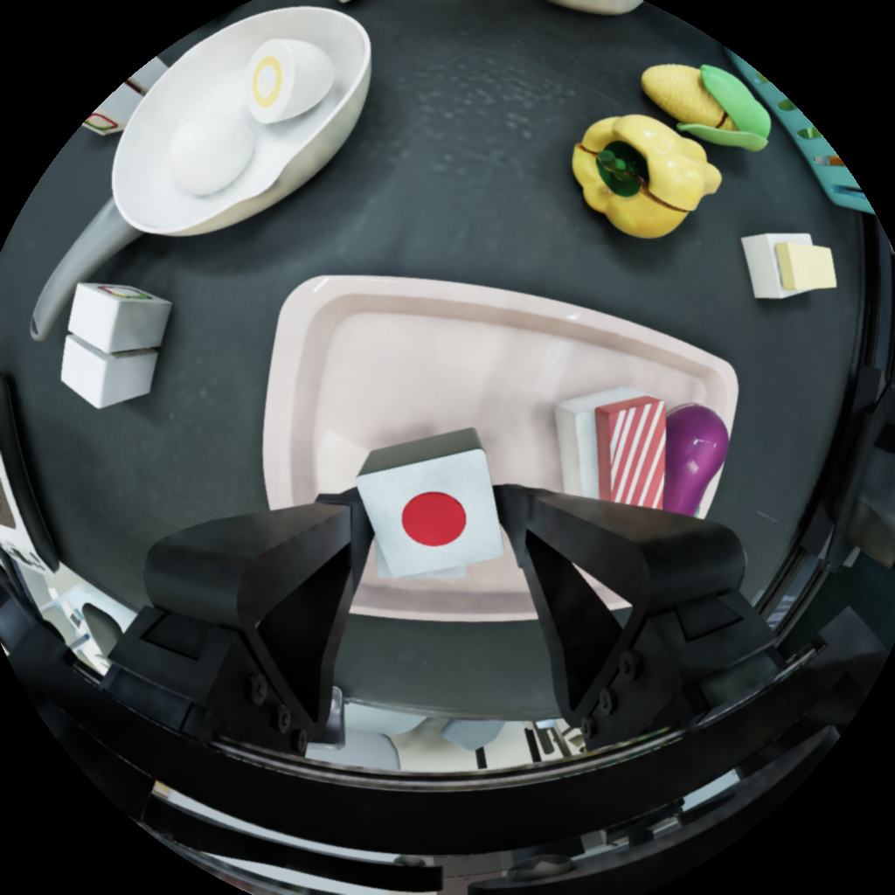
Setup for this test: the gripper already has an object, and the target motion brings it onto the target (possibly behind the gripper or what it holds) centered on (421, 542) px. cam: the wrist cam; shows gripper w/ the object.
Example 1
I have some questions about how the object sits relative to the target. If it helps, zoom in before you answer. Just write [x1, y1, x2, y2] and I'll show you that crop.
[210, 240, 570, 600]
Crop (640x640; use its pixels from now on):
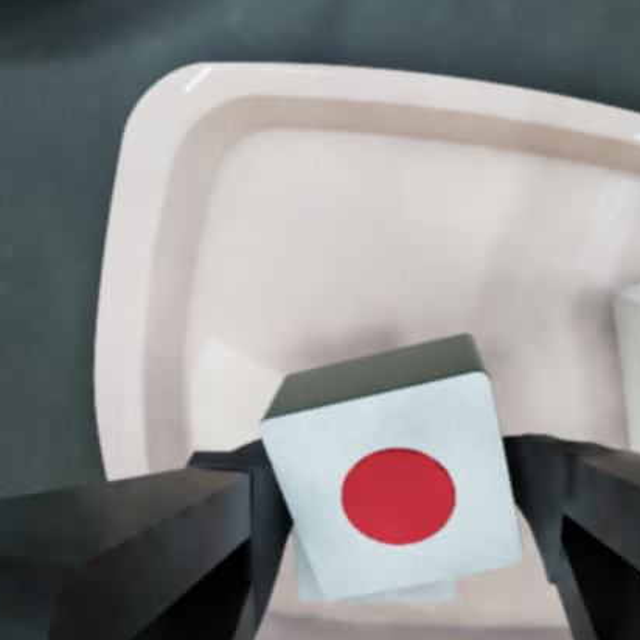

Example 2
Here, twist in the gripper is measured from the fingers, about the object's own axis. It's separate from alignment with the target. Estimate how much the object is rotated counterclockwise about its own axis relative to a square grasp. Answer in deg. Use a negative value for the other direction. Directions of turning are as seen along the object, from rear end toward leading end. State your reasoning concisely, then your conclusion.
Across its leading end, its midline runs from (309, 460) to (492, 420)
Square in the fingers, that would run from (305, 441) to (493, 439)
So it's rolled about 13° counterclockwise
=> 13

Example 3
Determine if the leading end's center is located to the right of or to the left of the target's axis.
right

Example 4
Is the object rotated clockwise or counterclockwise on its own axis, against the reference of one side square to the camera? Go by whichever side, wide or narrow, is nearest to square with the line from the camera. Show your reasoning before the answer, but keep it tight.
Across its leading end, its midline runs from (309, 460) to (492, 420)
Square to the camera, that would run from (305, 438) to (493, 442)
So it's rolled about 15° counterclockwise
=> counterclockwise

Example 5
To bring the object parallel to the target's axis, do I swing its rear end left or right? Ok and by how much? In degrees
right, 3°

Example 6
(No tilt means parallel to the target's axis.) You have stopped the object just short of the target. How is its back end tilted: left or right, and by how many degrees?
Left, 3°

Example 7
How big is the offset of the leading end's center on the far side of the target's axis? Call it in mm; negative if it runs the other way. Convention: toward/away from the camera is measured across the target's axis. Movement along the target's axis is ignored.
-24.3

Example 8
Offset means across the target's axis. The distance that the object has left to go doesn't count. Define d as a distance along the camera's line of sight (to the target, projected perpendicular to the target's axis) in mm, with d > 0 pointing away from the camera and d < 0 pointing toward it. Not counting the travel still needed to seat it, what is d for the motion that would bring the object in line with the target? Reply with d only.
24.3

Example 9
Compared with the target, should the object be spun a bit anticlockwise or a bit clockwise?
clockwise

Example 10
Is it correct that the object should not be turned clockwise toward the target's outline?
No
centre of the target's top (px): (377, 538)
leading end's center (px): (399, 441)
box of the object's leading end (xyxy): [280, 329, 508, 535]
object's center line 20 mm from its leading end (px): (398, 495)
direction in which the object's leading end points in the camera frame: [-0.03, -0.33, 0.94]
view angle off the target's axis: 34°
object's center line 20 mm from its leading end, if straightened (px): (404, 493)
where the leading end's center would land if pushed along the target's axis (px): (398, 435)
